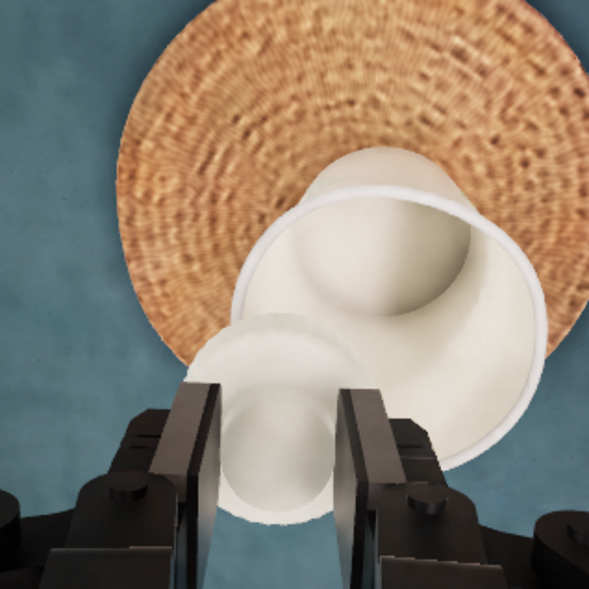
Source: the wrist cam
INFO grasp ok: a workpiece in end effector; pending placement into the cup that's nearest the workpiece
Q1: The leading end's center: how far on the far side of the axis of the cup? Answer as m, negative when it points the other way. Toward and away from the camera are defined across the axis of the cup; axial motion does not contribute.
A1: -0.0002
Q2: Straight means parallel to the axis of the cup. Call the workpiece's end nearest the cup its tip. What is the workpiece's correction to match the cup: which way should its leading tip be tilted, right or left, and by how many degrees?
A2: Right, 4 degrees
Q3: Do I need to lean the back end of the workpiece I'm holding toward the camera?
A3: No.
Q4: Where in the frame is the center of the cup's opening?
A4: [385, 341]
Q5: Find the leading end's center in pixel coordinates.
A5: [278, 408]
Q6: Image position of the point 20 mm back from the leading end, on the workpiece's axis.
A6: [277, 442]
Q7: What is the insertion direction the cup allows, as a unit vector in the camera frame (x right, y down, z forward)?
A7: [0.08, -0.36, 0.93]
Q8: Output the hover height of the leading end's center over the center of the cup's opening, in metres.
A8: 0.0347 m
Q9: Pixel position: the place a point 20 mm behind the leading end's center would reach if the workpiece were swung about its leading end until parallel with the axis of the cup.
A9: [270, 462]
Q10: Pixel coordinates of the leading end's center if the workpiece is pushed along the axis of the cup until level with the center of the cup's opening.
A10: [290, 336]
